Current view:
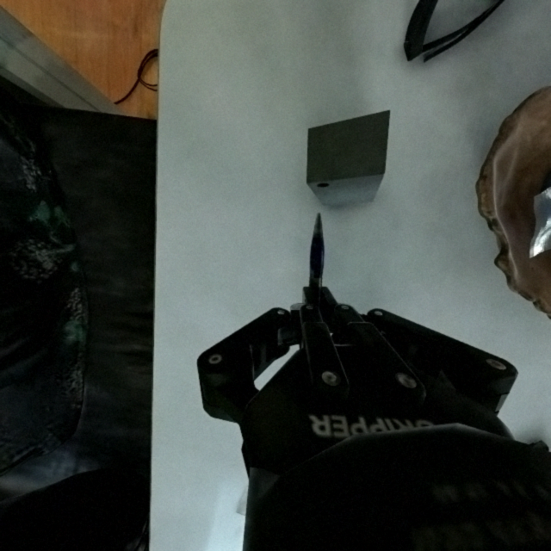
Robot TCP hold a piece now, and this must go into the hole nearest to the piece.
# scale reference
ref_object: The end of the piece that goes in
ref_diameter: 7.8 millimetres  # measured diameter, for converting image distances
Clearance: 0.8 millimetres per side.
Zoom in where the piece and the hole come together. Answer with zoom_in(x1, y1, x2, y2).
zoom_in(270, 160, 370, 260)
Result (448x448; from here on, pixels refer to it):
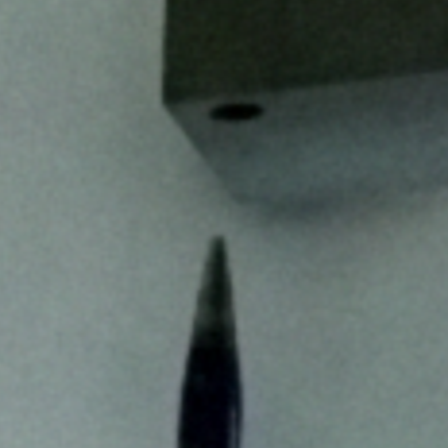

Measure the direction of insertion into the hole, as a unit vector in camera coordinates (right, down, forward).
[0.01, -0.99, -0.14]

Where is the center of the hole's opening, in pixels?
(235, 112)

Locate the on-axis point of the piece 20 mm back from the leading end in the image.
(212, 353)

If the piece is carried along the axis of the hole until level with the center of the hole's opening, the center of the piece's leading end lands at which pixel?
(222, 116)

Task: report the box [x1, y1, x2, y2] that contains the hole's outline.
[207, 103, 264, 121]

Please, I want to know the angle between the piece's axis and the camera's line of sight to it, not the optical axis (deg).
81

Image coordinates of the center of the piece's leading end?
(217, 237)

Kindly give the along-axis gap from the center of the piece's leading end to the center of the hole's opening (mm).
20

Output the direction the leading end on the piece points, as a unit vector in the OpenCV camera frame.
[0.01, -0.99, -0.16]

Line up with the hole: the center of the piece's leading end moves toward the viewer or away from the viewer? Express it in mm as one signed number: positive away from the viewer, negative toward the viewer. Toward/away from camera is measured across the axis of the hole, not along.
-2
